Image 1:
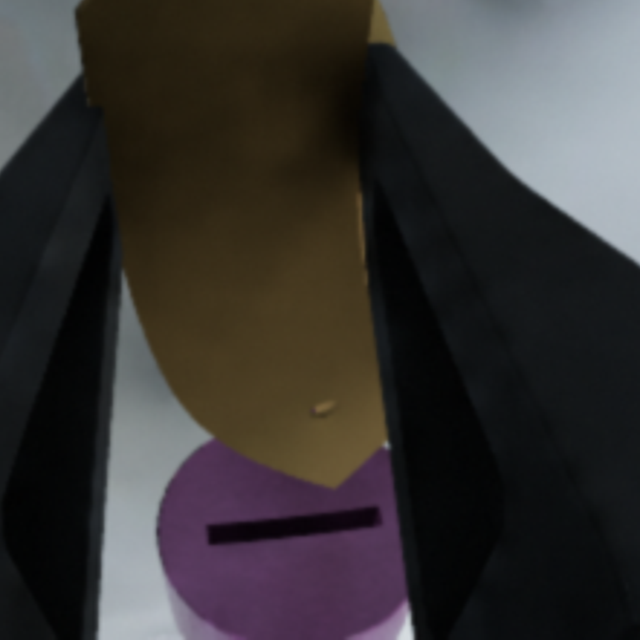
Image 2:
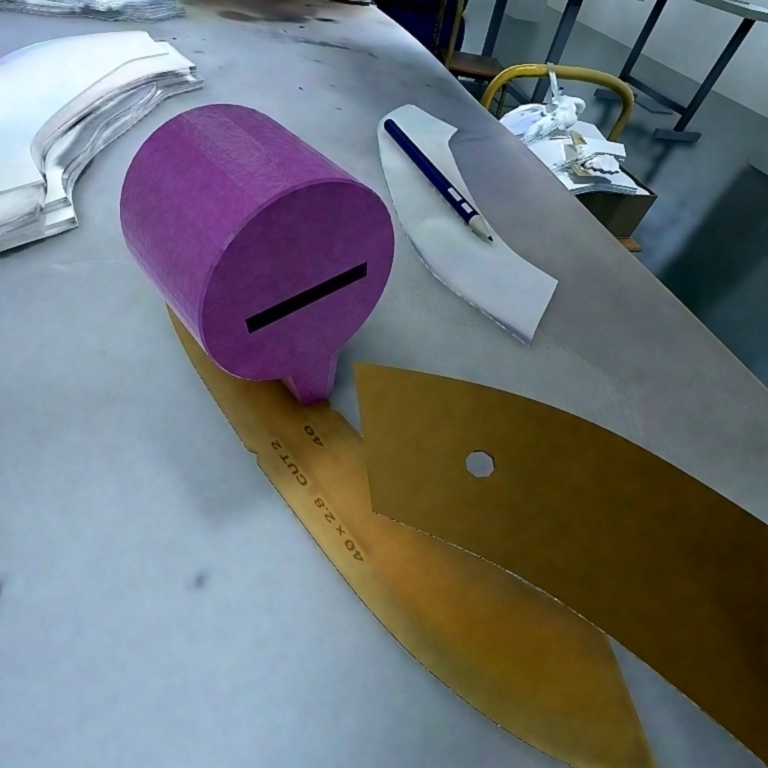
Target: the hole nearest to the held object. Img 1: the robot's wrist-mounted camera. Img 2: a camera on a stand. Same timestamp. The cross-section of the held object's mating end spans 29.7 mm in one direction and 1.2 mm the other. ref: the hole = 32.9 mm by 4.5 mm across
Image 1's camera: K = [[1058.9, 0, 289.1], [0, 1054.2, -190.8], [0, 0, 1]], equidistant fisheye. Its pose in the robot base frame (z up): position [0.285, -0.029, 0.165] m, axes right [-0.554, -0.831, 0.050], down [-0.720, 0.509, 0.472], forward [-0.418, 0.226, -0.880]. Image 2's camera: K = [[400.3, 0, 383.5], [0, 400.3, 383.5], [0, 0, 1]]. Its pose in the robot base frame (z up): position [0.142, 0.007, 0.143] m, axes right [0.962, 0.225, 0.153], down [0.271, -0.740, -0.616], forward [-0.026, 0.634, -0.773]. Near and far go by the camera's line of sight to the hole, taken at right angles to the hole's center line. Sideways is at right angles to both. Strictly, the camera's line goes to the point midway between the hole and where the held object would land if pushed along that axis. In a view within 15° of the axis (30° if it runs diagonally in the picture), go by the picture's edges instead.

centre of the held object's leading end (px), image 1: (333, 486)
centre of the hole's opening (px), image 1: (294, 526)
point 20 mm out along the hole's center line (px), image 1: (298, 485)
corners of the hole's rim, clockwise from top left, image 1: (206, 524), (378, 505), (383, 525), (208, 545)
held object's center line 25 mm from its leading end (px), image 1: (340, 419)
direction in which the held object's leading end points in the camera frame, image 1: [-0.01, 0.89, 0.46]
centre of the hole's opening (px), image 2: (311, 295)
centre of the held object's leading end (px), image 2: (353, 362)
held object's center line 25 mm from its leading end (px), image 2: (444, 452)
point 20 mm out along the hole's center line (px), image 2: (367, 349)
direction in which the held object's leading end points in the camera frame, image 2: [-0.66, -0.65, 0.37]
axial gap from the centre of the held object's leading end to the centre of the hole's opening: 22 mm
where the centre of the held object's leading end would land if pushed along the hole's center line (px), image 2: (289, 298)
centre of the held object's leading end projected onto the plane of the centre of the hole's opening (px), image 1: (326, 532)

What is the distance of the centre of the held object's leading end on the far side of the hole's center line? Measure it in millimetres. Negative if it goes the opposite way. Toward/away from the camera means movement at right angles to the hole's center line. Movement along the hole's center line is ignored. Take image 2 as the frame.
-5

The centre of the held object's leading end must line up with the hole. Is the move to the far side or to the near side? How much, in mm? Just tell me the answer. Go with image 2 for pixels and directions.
5 mm to the far side

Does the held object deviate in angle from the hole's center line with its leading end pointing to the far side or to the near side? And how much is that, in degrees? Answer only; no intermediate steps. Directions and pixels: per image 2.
1° to the near side

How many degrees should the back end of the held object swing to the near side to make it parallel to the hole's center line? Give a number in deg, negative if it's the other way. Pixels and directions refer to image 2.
+1

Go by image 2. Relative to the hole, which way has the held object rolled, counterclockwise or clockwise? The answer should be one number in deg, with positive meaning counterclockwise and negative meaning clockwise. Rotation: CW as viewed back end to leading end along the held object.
+11

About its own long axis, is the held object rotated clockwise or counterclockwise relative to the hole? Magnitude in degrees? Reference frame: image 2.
11° counterclockwise

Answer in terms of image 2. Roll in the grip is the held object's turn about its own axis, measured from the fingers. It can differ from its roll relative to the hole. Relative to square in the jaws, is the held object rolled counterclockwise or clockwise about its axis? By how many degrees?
17° counterclockwise

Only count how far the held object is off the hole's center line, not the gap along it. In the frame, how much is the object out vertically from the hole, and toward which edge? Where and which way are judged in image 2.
4 mm, toward the bottom edge

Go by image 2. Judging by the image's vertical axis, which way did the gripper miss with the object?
Down

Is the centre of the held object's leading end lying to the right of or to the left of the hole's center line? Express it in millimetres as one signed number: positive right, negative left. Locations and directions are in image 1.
+6

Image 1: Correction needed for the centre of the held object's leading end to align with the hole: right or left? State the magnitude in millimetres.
6 mm left
